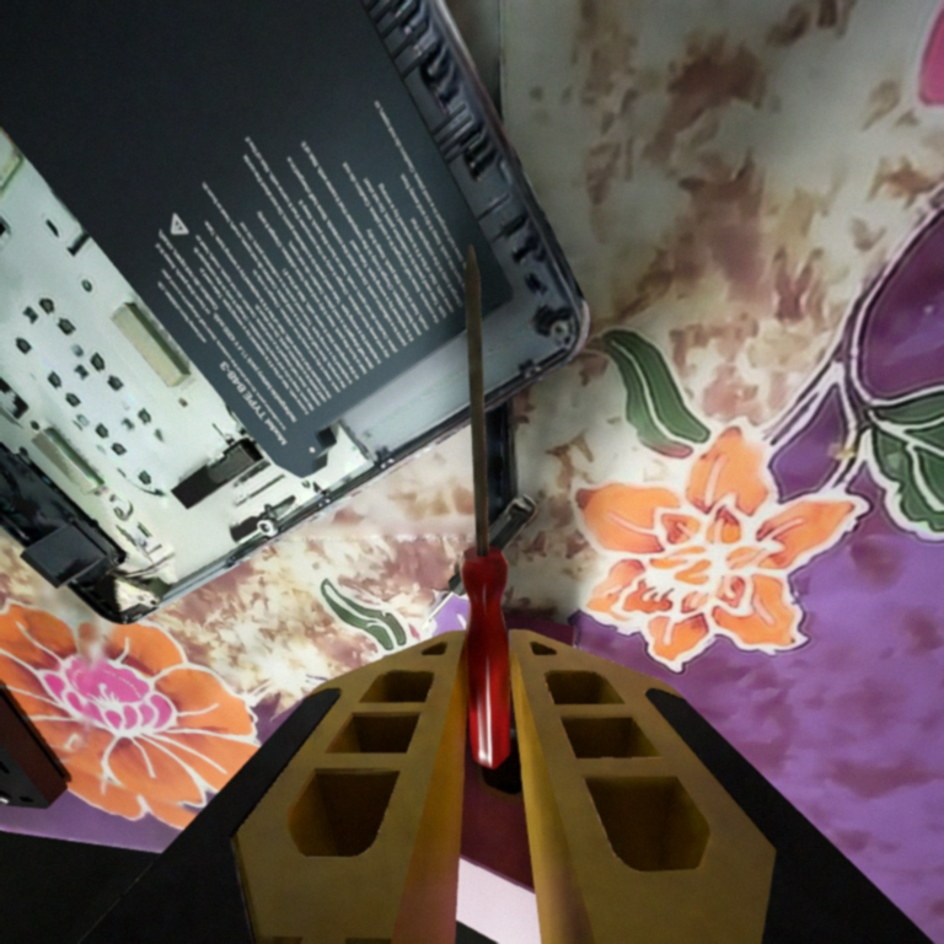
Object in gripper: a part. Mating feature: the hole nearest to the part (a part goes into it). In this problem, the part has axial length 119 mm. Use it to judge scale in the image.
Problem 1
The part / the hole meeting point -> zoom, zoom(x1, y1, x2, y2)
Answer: zoom(320, 560, 620, 860)
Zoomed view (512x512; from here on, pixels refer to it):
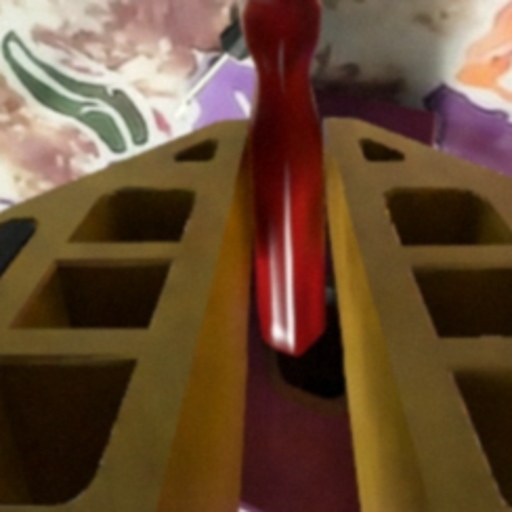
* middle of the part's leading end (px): (292, 330)
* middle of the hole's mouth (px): (320, 336)
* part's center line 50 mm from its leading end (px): (280, 43)
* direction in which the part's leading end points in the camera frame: [0.04, 0.97, 0.24]
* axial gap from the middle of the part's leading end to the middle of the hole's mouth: 7.0 mm
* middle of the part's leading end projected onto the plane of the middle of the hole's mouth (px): (294, 359)

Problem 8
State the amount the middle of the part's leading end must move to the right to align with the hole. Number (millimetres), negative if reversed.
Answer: 4.4

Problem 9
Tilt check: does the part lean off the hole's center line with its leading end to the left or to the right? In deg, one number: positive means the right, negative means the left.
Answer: -1

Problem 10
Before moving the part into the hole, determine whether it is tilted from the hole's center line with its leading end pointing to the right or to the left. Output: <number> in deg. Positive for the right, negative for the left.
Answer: -1

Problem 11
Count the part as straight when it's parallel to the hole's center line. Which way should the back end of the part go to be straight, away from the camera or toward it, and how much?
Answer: Toward the camera, 6 degrees.

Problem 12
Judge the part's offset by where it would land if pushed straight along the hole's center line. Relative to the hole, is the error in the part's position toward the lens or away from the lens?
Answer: Toward the lens

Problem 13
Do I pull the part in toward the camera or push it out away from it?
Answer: Push it out away from the camera, 3.1 mm.
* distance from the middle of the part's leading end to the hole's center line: 5.4 mm
